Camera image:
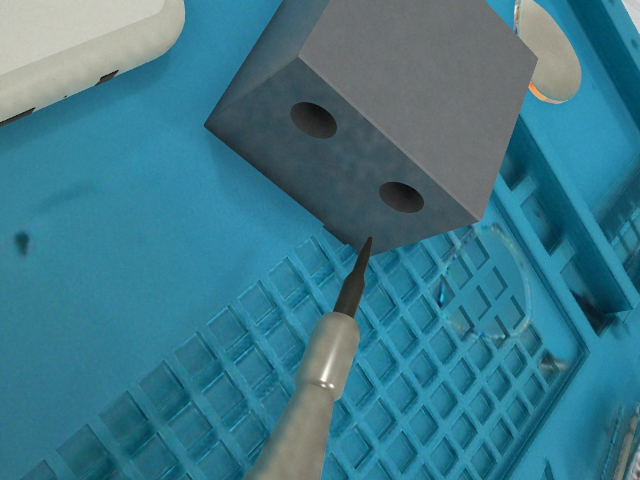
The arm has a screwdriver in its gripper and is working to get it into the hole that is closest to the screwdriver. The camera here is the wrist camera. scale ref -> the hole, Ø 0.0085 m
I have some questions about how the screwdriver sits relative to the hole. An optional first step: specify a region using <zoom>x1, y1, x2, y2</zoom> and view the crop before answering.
<zoom>220, 140, 440, 360</zoom>
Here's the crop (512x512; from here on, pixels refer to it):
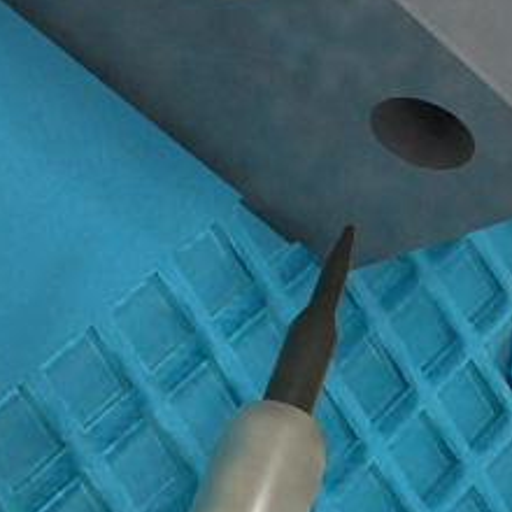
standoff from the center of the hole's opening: 9 mm
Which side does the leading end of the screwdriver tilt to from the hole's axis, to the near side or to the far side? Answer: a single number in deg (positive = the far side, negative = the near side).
+5.0
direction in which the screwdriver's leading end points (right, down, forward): [0.31, -0.76, 0.57]
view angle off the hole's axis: 55.0 degrees
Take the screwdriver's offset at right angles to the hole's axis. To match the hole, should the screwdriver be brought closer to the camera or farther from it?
Closer
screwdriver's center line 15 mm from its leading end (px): (292,390)
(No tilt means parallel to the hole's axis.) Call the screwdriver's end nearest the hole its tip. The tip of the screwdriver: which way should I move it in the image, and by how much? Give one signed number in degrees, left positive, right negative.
-3.5°
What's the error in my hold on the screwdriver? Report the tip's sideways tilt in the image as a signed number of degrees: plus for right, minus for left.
-3.5°
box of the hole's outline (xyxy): [369, 97, 474, 169]
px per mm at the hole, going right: 13.1
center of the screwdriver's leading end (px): (350,227)
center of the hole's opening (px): (421,134)
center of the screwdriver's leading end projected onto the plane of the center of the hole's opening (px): (389,137)
